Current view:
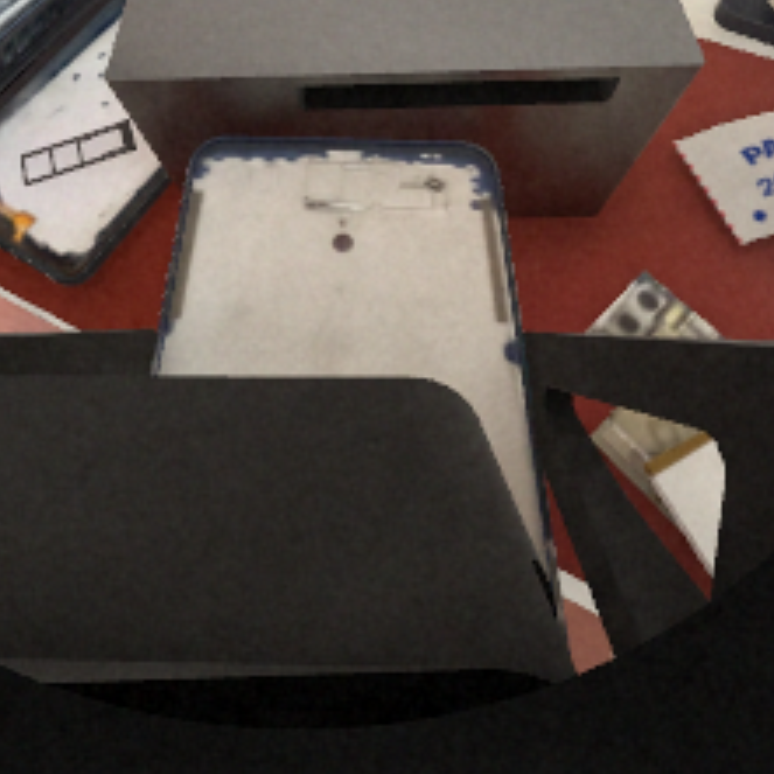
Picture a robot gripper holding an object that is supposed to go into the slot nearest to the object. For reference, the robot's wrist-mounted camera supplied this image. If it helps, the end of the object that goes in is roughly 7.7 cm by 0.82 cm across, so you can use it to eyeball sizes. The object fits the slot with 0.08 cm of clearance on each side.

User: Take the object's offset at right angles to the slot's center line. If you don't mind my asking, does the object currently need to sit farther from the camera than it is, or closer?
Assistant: closer

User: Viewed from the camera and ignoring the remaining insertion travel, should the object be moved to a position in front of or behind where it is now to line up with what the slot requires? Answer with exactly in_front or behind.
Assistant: in_front

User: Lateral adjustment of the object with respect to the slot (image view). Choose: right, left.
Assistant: Right

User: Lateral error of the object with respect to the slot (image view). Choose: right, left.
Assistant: Left

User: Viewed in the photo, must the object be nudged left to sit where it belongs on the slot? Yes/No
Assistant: No

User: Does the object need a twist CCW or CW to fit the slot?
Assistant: It needs a 5° twist CCW.

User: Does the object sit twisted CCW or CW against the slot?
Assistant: It sits twisted 5° CW.
